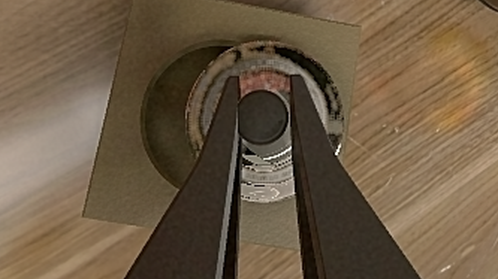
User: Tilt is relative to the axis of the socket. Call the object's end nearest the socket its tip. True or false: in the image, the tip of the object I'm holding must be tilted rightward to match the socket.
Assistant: False
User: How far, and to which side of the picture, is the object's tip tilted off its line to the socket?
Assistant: 7° to the right
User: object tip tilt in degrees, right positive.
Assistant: 7
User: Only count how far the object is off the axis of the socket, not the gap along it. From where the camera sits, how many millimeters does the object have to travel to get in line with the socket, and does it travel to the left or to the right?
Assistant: 21.2 mm, to the left
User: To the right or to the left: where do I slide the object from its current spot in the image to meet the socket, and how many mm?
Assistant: To the left, 21.2 mm
